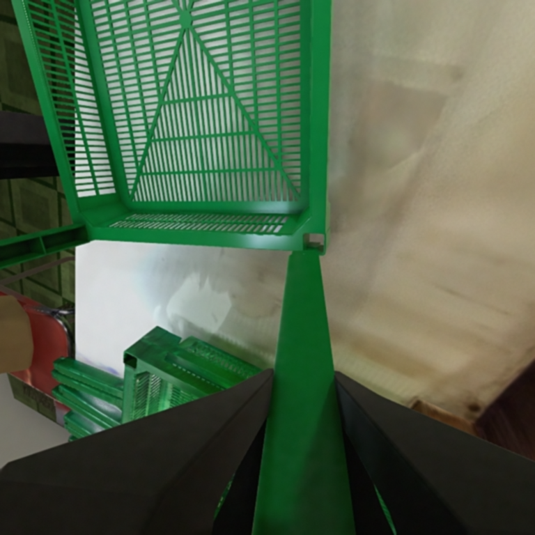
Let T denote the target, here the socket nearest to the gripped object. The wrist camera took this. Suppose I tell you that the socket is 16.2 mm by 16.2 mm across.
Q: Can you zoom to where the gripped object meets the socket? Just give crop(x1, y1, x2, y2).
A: crop(260, 220, 360, 320)
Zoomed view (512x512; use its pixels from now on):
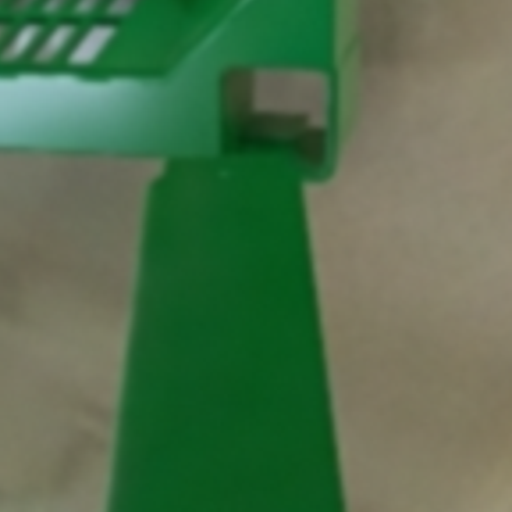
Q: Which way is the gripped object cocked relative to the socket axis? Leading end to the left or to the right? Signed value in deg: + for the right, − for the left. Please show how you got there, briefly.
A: Leading end at x=223, y=210
50 mm back along its center line: x=222, y=400
If it were straight, that would be at x=120, y=368
The difference has a component of 102.0 px to the right
At about 9.72 px/mm, that's 102.0 / 9.72 = 10.5 mm
Its rear end leans asin(10.5 / 50) = 12° that way, so its leading end points to the left
Answer: -12
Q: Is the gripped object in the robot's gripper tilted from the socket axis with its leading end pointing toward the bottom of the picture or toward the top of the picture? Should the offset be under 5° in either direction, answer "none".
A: none
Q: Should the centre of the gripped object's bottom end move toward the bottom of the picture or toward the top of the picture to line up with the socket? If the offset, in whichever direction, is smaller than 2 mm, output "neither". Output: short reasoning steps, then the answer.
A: Leading end at x=223, y=210, socket at x=273, y=121
Gap along the axis ≈ 35.3 mm
Pushed straight in, it lands at x=271, y=136
Its miss has a component of 15.7 px toward the bottom of the picture
Scale that way ≈ 6.35 px/mm
Offset = 15.7 / 6.35 = 2.5 mm
Answer: up
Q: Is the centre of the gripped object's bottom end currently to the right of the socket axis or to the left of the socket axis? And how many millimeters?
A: 0.2 mm left
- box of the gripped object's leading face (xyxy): [162, 153, 283, 265]
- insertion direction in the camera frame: [0.32, -0.34, 0.88]
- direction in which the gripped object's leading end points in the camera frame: [0.11, -0.40, 0.91]
